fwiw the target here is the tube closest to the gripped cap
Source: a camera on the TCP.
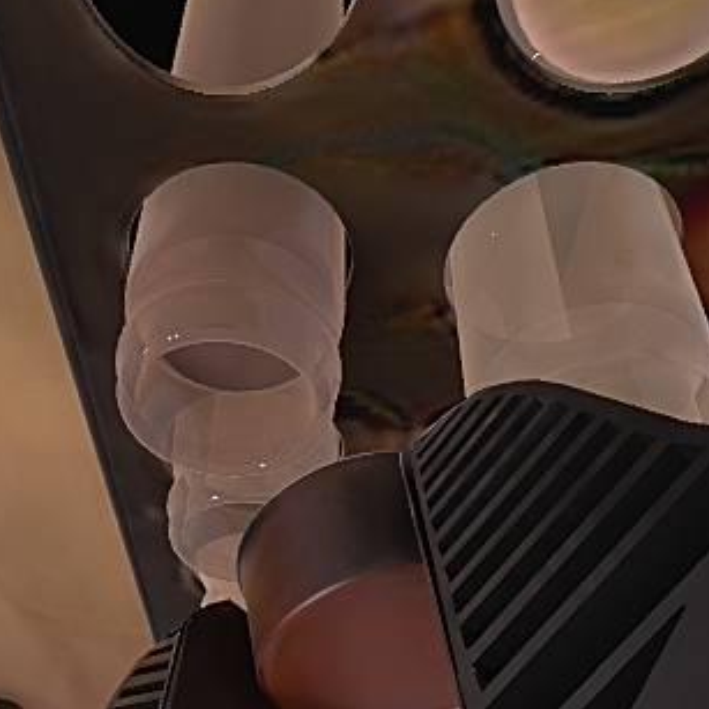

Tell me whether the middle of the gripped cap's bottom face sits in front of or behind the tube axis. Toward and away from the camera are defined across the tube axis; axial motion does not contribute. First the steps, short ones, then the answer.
Leading end at (369, 550), tube at (225, 412)
Gap along the axis ≈ 15.4 mm
Pushed straight on, it lands at (367, 447)
Its miss has a component of 30.2 px away from the viewer
Scale that way ≈ 5.5 px/mm
Offset = 30.2 / 5.5 = 5.5 mm
Answer: behind
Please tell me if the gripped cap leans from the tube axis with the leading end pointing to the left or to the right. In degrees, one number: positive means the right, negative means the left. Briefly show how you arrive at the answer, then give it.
Leading end at (369, 550)
10 mm back along its center line: (389, 620)
If it were straight, that would be at (371, 627)
The difference has a component of 16.9 px to the right
At about 9.37 px/mm, that's 16.9 / 9.37 = 1.8 mm
Its back end leans asin(1.8 / 10) = 10° that way, so its leading end points to the left
Answer: -10
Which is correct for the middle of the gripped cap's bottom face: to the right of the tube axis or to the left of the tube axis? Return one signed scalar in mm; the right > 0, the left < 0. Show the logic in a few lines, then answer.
Leading end at (369, 550), tube at (225, 412)
Gap along the axis ≈ 15.4 mm
Pushed straight on, it lands at (367, 447)
Its miss has a component of 143.4 px to the right
Scale that way ≈ 8.21 px/mm
Offset = 143.4 / 8.21 = 17.5 mm
Answer: 17.5
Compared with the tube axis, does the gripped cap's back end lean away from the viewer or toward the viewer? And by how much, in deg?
toward, 8°
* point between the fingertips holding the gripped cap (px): (375, 574)
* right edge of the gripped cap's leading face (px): (500, 537)
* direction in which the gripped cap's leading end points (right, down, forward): [-0.15, -0.72, 0.68]
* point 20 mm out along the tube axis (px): (211, 551)
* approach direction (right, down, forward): [0.04, -0.81, 0.58]
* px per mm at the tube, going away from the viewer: 5.8
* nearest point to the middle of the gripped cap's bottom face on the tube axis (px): (214, 516)
